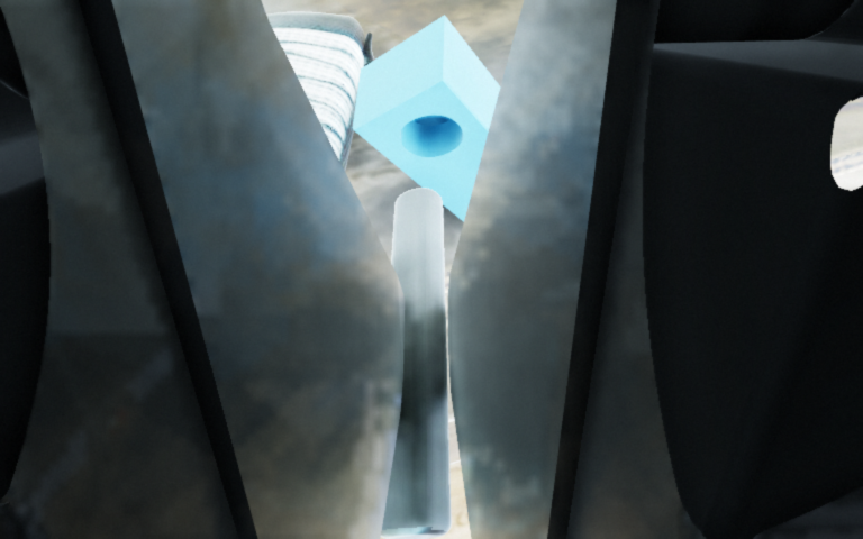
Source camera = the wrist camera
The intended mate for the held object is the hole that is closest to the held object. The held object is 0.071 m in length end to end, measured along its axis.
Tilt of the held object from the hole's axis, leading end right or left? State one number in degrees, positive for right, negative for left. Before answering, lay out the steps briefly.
Leading end at [418, 199]
50 mm back along its center line: [415, 408]
If it were straight, that would be at [407, 414]
The difference has a component of 7.4 px right
At about 5.38 px/mm, that's 7.4 / 5.38 = 1.4 mm
Its rear end leans asin(1.4 / 50) = 2° that way, so its leading end points left
Final answer: -2
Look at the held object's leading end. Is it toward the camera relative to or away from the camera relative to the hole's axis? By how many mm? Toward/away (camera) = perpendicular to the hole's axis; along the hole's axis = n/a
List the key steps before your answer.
Leading end at [418, 199], hole at [431, 137]
Gap along the axis ≈ 18.8 mm
Pushed straight in, it lands at [422, 138]
Its miss has a component of 1.9 px away from the camera
Scale that way ≈ 2.77 px/mm
Offset = 1.9 / 2.77 = 0.7 mm
Final answer: 0.7 mm away
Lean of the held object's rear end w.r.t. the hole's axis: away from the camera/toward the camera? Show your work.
Leading end at [418, 199]
50 mm back along its center line: [415, 408]
If it were straight, that would be at [407, 414]
The difference has a component of 5.2 px toward the camera
At about 1.22 px/mm, that's 5.2 / 1.22 = 4.3 mm
Its rear end leans asin(4.3 / 50) = 5° that way, so its leading end points away from the camera
Final answer: Toward
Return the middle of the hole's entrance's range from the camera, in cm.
13.3 cm
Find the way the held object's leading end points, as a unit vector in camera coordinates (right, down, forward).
[0.00, -0.84, 0.55]
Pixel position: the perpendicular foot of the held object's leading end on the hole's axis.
[428, 198]
